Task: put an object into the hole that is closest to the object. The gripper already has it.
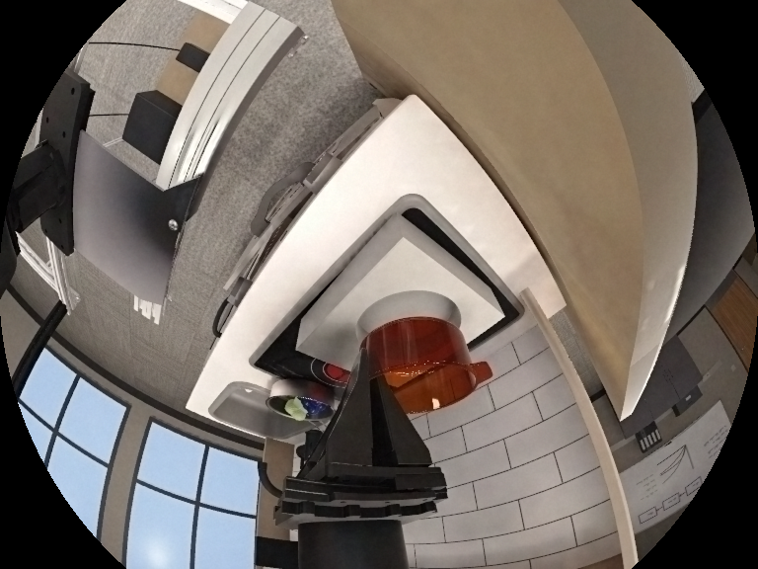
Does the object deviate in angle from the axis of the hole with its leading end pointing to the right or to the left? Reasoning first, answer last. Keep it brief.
Leading end at [412, 348]
30 mm back along its center line: [416, 383]
If it were straight, that would be at [417, 382]
The difference has a component of 1.4 px to the left
At about 1.44 px/mm, that's 1.4 / 1.44 = 1.0 mm
Its back end leans asin(1.0 / 30) = 2° that way, so its leading end points to the right
=> Right
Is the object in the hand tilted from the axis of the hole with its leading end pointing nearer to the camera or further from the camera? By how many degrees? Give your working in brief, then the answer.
If it were straight, the object would be seen about 55° from end-on
It's seen about 57° from end-on
Its back end leans 57 - 55 = 2° further from the camera, so its leading end points nearer to the camera
=> Nearer, 2°
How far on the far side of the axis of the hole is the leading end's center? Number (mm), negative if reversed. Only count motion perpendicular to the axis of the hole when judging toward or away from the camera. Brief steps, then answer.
Leading end at [412, 348], hole at [409, 330]
Gap along the axis ≈ 12.4 mm
Pushed straight in, it lands at [409, 335]
Its miss has a component of 5.1 px further from the camera
Scale that way ≈ 0.79 px/mm
Offset = 5.1 / 0.79 = 6.5 mm
=> 6.5
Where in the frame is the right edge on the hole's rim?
[461, 320]
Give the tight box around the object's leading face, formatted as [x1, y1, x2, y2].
[360, 314, 462, 372]
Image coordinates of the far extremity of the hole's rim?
[414, 358]
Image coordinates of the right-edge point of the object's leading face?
[462, 339]
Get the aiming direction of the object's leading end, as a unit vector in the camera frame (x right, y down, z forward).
[-0.03, -0.68, 0.73]
